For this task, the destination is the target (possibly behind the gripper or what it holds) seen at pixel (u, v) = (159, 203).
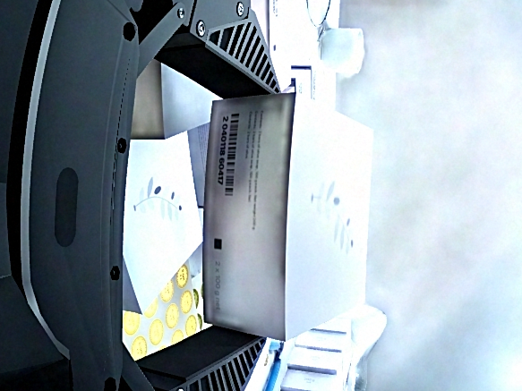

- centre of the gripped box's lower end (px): (258, 212)
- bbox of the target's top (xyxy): [96, 101, 203, 315]
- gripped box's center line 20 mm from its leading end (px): (289, 214)
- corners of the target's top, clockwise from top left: (96, 146), (184, 101), (203, 240), (142, 315)
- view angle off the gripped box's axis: 54°
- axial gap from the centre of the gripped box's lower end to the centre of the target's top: 70.3 mm
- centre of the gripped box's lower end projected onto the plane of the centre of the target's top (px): (152, 203)
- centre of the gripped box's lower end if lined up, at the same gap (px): (263, 211)
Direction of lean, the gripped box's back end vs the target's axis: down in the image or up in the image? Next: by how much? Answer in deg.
1° up
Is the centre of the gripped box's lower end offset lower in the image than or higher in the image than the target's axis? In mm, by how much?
0.6 mm lower
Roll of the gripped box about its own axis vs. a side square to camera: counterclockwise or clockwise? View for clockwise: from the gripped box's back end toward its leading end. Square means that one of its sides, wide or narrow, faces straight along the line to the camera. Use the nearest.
counterclockwise
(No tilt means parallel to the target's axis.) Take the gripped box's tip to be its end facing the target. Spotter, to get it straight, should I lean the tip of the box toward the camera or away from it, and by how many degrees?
Toward the camera, 15°
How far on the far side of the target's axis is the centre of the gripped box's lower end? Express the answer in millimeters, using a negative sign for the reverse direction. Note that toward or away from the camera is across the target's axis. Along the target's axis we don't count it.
-7.2
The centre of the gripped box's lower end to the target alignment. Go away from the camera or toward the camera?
away
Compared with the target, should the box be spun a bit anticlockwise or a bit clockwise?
anticlockwise
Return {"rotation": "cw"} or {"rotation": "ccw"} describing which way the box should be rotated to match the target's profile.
{"rotation": "ccw"}
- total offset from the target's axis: 7.2 mm
